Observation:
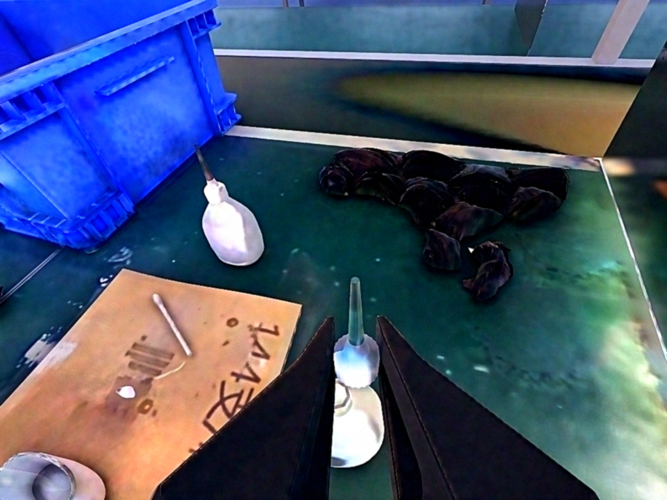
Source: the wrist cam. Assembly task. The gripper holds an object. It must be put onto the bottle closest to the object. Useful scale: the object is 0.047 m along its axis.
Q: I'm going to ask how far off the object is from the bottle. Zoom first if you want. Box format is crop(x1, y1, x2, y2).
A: crop(270, 280, 450, 460)
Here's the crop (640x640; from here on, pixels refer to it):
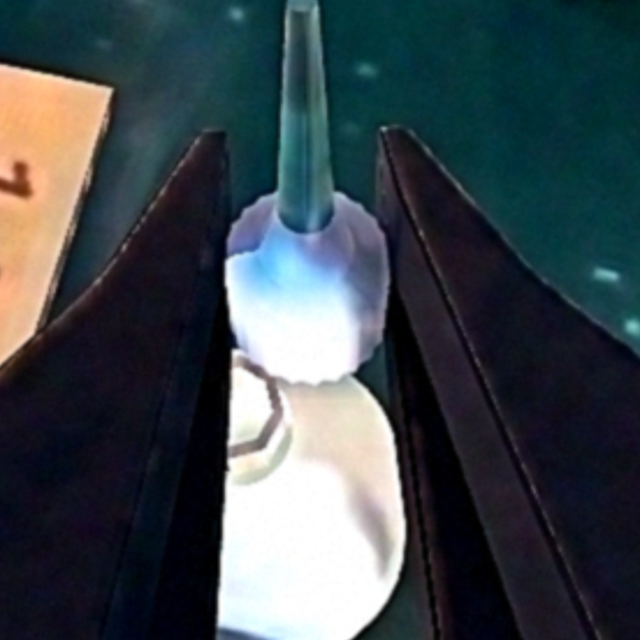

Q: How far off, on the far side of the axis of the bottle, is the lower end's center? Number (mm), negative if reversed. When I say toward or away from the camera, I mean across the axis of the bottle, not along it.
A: -1.5

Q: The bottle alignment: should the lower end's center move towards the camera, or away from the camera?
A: Away

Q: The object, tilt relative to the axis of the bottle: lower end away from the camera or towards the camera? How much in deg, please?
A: 5.5° towards

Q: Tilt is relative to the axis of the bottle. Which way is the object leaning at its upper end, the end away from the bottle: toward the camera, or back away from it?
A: Back away from it

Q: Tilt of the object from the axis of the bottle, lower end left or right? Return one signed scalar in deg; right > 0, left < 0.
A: -0.8

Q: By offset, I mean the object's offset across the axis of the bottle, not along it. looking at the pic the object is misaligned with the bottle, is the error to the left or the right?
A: to the right

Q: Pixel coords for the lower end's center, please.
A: [307, 306]

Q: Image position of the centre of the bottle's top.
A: [234, 406]

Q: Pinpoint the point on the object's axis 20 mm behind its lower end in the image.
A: [305, 198]

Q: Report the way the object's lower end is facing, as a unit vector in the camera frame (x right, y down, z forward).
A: [0.06, 0.73, 0.68]

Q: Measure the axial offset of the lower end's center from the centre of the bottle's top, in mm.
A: 33.6

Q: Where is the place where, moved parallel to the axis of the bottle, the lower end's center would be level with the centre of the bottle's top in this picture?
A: [310, 410]
